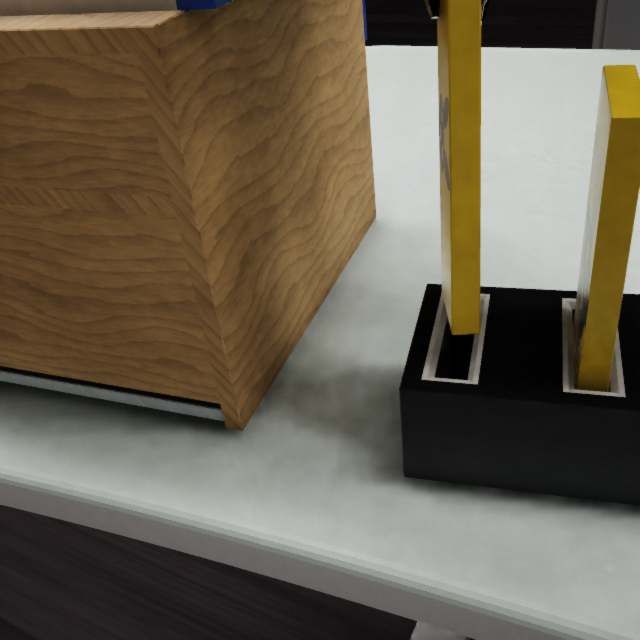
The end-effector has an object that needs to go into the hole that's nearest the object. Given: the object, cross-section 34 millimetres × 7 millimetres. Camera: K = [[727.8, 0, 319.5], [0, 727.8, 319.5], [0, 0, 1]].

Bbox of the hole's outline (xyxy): [429, 295, 483, 379]
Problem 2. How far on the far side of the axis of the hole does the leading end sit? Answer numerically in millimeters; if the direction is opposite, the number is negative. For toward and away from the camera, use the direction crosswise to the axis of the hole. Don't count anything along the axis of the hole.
2.0
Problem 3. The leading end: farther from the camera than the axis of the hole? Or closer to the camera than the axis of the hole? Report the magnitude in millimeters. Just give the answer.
2.0 mm farther
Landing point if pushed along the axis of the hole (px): [459, 329]
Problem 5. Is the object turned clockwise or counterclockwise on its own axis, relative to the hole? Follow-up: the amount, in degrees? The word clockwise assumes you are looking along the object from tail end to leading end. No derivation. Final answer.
11° counterclockwise
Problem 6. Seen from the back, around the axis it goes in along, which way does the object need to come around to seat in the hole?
Clockwise
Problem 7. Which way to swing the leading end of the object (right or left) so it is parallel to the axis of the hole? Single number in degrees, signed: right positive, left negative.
-1
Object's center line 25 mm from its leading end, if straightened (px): [459, 228]
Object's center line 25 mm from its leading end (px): [458, 220]
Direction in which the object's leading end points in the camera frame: [0.08, 0.93, 0.35]
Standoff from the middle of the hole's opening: 6.1 mm
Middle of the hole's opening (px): [458, 333]
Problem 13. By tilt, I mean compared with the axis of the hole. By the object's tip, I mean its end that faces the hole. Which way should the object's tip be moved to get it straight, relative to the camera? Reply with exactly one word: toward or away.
away
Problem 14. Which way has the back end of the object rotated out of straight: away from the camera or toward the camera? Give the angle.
Away from the camera, 14°
